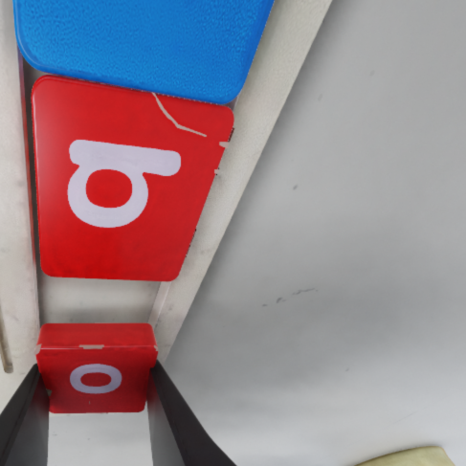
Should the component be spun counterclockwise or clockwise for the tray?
Clockwise
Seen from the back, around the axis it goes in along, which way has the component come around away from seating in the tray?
Counterclockwise
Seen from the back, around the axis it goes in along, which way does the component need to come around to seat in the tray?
Clockwise
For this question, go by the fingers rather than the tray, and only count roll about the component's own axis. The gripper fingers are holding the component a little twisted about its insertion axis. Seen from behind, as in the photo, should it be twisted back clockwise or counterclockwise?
Counterclockwise
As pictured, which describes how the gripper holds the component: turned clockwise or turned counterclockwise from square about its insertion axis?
It's held turned clockwise from square.
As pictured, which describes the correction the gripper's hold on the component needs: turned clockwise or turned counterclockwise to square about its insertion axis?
It needs to be turned counterclockwise.
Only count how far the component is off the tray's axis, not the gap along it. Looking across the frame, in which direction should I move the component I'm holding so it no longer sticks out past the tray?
To the left.
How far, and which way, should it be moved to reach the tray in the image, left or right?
1 mm left
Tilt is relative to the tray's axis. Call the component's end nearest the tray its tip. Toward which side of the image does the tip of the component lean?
Right
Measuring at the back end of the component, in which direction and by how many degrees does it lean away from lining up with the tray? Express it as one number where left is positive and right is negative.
+5°
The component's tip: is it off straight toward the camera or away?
Away, by 3°.
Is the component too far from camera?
No
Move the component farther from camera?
Yes
